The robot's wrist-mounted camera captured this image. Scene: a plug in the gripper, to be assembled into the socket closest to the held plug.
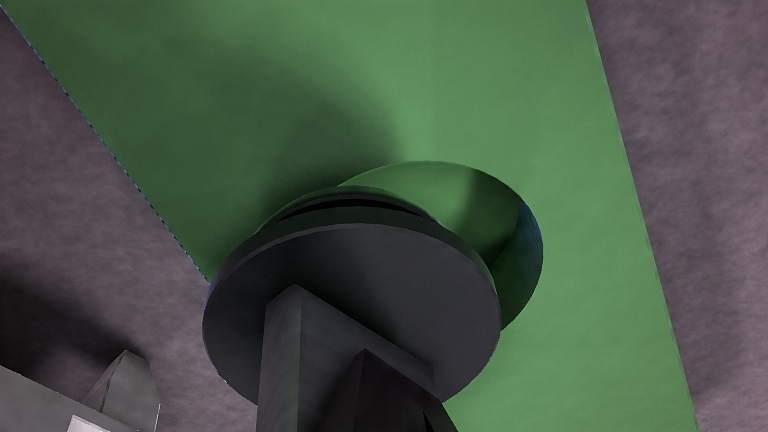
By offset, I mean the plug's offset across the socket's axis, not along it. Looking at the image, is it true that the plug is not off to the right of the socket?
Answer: Yes

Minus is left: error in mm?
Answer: -7 mm

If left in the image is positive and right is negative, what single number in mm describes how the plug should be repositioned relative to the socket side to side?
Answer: -7 mm

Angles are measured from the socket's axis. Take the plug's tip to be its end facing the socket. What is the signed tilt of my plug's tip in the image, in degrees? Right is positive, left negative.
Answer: 2°

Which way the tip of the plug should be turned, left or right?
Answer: It should be turned to the left.

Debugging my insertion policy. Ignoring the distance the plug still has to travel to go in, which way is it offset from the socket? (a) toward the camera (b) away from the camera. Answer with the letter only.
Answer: a

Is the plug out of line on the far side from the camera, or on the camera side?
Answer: On the camera side, 7 mm.

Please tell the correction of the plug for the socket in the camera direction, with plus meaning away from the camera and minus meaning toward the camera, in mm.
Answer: +7 mm

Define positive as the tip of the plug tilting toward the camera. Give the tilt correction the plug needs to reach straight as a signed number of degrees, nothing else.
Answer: -4

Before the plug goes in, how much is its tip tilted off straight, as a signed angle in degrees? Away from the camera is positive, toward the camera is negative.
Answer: -4°

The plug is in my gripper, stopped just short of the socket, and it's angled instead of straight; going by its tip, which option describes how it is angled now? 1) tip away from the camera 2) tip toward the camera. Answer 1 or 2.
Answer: 2
